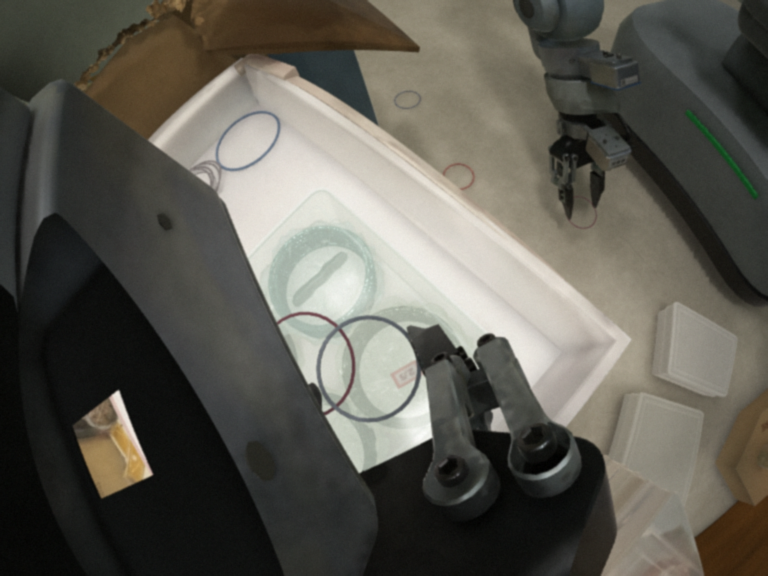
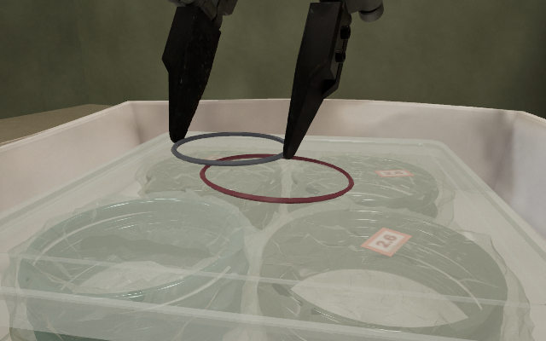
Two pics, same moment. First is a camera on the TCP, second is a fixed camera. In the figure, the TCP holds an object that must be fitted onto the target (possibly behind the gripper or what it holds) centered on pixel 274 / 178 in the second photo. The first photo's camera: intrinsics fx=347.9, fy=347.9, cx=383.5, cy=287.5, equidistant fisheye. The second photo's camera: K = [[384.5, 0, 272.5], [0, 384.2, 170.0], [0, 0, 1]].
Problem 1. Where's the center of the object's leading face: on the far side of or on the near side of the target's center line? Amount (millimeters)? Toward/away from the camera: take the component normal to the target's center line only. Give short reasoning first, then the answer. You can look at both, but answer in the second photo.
The second photo: leading end at (232,149), target at (274,178)
The first photo: leading end at (367,368), target at (305,363)
Let g be the gap along the axis, d the offset away from the second photo's camera, and s the offset to the right in the second photo
s ≈ -15.7 mm
In the second photo it looks 12.5 mm out along the axis: 0.94 g + 0.33 d + 0.02 s = 12.5
In the first photo it looks -28.5 mm out along the axis: 0.4 g - 0.82 d + 0.42 s = -28.5
Solving: g = 3.6 mm, d = 28.5 mm
Answer: 28.5 mm to the far side

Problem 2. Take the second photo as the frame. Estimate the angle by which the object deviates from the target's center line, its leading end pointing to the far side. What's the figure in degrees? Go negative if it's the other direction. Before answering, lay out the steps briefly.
If it were straight, the object would be seen about 75° from end-on
It's seen about 75° from end-on
Its rear end leans 75 - 75 = 0°
Answer: 0

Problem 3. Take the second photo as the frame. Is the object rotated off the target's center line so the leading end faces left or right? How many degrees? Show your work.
Leading end at (232,149)
10 mm back along its center line: (232,125)
If it were straight, that would be at (231,125)
The difference has a component of 0.4 px right
At about 2.44 px/mm, that's 0.4 / 2.44 = 0.2 mm
Its rear end leans asin(0.2 / 10) = 1° that way, so its leading end points left
Answer: 1° left

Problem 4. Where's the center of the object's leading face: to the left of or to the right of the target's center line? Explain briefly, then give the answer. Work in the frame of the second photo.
Leading end at (232,149), target at (274,178)
Gap along the axis ≈ 3.4 mm
Pushed straight on, it lands at (232,156)
Its miss has a component of 40.6 px left
Scale that way ≈ 2.58 px/mm
Offset = 40.6 / 2.58 = 15.7 mm
Answer: Left
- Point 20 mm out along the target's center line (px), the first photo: (287,361)
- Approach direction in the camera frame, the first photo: [0.19, 0.25, 0.95]
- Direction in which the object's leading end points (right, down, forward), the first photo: [0.19, 0.24, 0.95]
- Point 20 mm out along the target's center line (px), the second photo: (274,122)
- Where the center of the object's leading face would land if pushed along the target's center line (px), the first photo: (369,369)

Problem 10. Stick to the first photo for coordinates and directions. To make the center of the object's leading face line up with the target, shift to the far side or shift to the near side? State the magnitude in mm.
32.7 mm to the far side

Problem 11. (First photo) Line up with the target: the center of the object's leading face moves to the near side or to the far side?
Far side
